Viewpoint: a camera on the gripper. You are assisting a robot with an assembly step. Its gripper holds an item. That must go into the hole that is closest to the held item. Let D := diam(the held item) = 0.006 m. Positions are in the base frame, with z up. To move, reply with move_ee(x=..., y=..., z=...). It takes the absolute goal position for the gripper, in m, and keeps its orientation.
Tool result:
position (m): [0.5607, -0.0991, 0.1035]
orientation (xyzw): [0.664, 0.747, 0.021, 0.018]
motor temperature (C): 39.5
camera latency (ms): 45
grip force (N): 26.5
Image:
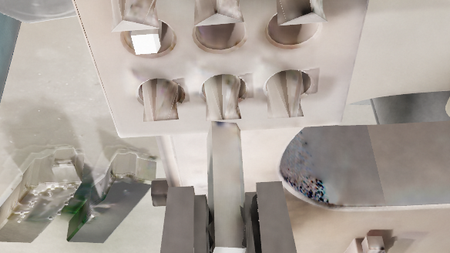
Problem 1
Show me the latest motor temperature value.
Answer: 39.5 C

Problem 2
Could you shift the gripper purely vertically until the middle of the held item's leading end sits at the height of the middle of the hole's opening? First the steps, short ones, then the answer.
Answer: Now at [0.5607, -0.0991, 0.1035]
Move by [0.0000, 0.0000, -0.0281]
x: 0.5607 + 0.0000 = 0.5607
y: -0.0991 + 0.0000 = -0.0991
z: 0.1035 - 0.0281 = 0.0754
=> move_ee(x=0.5607, y=-0.0991, z=0.0754)
